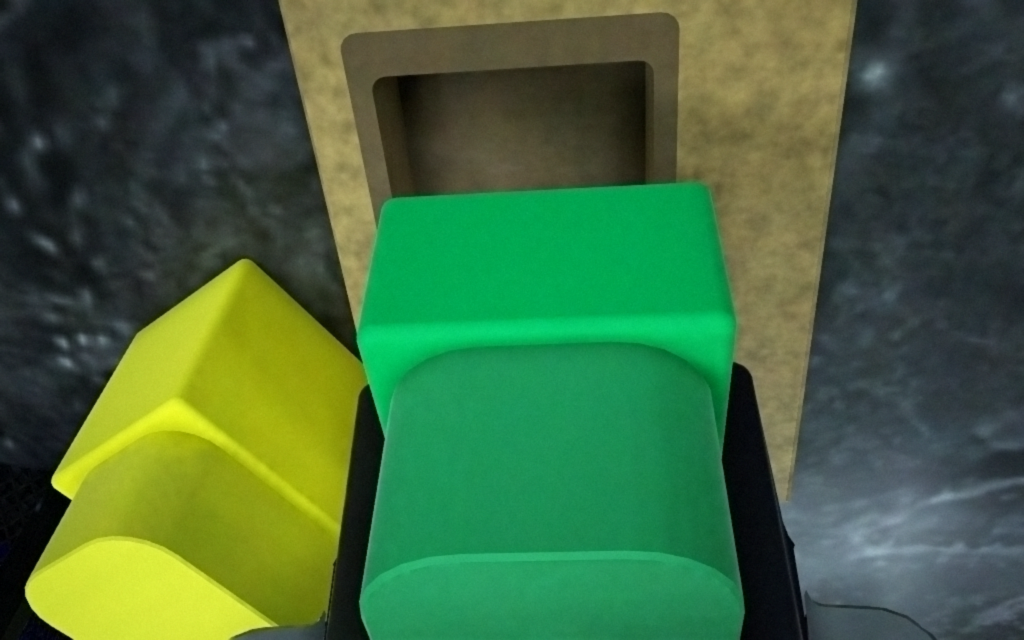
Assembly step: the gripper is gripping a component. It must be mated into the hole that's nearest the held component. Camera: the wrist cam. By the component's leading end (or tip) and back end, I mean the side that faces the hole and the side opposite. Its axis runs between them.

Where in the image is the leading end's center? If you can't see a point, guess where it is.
(559, 404)
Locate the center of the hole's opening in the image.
(530, 292)
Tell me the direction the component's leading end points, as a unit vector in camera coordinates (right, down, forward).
[0.03, -0.71, 0.71]
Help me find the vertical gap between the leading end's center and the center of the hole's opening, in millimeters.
25 mm
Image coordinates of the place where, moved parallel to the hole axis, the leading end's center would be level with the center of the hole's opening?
(561, 281)
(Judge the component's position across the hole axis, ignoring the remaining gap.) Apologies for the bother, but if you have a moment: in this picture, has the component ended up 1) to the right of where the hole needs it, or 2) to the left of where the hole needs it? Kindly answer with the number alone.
1
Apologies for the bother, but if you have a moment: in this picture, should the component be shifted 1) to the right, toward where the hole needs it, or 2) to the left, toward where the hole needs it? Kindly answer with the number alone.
2
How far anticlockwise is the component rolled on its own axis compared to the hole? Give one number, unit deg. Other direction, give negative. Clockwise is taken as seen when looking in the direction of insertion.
0
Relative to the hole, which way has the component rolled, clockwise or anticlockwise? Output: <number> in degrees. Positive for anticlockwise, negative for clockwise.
0
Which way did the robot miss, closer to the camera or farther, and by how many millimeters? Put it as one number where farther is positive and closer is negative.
-2 mm
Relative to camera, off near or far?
Near
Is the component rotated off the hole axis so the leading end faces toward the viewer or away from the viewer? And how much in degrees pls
toward, 7 deg
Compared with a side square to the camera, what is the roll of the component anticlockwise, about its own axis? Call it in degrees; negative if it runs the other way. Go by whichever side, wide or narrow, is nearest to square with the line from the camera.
3
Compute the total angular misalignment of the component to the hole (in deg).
8 deg
